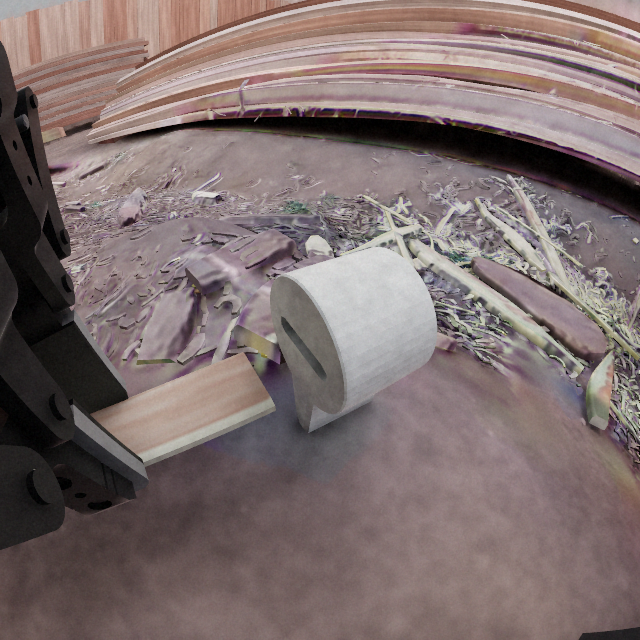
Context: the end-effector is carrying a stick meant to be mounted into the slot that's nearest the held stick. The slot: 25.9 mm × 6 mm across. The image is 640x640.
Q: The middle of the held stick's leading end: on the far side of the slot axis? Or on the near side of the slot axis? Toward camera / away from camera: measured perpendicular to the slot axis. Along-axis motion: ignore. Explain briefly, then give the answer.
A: Leading end at (258, 379), slot at (301, 347)
Gap along the axis ≈ 12.1 mm
Pushed straight in, it lands at (290, 365)
Its miss has a component of 17.2 px to the far side
Scale that way ≈ 1.0 px/mm
Offset = 17.2 / 1.0 = 17.2 mm
Answer: Far side
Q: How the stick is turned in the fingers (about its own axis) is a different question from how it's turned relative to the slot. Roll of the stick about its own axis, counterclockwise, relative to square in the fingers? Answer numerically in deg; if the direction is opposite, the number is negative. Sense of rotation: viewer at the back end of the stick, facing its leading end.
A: 1
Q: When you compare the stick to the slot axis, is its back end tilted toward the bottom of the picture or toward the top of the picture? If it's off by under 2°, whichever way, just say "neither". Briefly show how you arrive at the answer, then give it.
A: Leading end at (258, 379)
50 mm back along its center line: (117, 437)
If it were straight, that would be at (117, 436)
The difference has a component of 0.9 px toward the bottom of the picture
At about 3.24 px/mm, that's 0.9 / 3.24 = 0.3 mm
Its back end leans asin(0.3 / 50) = 0° that way
Answer: neither
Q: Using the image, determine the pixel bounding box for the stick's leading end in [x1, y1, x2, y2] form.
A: [243, 352, 275, 409]
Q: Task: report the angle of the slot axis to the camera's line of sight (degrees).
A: 70°
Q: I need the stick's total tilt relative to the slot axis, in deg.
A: 1°
